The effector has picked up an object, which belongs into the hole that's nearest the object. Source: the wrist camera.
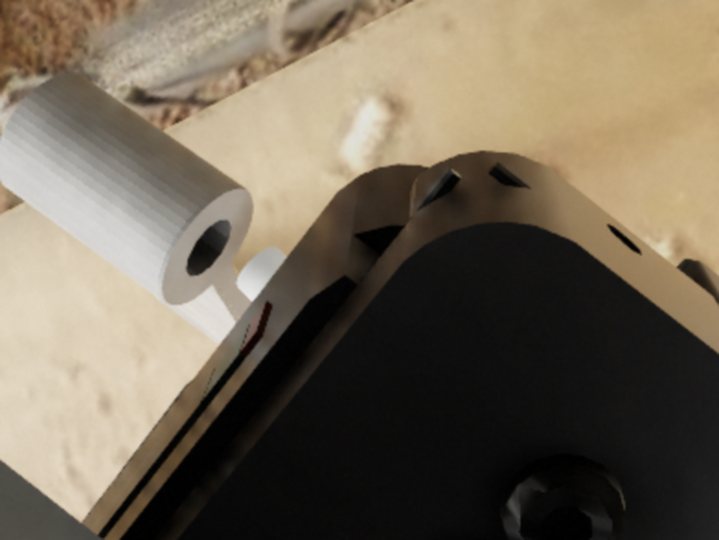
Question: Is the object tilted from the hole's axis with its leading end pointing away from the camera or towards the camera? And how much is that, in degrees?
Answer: Away, 1°

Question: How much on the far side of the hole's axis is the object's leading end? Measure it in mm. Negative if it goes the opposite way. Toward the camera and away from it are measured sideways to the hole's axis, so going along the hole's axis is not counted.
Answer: 4.7

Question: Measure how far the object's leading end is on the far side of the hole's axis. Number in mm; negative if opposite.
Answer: 4.7

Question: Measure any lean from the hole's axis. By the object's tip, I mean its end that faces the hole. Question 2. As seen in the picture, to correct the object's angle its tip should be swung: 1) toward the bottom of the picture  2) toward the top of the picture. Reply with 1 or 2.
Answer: 1

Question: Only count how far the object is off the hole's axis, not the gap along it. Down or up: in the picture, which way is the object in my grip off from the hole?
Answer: up

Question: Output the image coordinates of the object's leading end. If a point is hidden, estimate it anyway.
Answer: [257, 267]

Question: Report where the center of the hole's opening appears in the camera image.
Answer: [209, 248]

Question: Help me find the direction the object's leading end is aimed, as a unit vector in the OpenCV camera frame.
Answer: [-0.69, -0.69, 0.21]

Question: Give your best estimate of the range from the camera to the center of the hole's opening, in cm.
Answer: 17.2 cm

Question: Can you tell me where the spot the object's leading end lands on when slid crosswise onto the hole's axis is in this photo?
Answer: [240, 270]

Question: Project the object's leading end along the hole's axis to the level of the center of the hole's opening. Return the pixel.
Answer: [226, 245]

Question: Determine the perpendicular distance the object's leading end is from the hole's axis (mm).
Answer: 5.0 mm
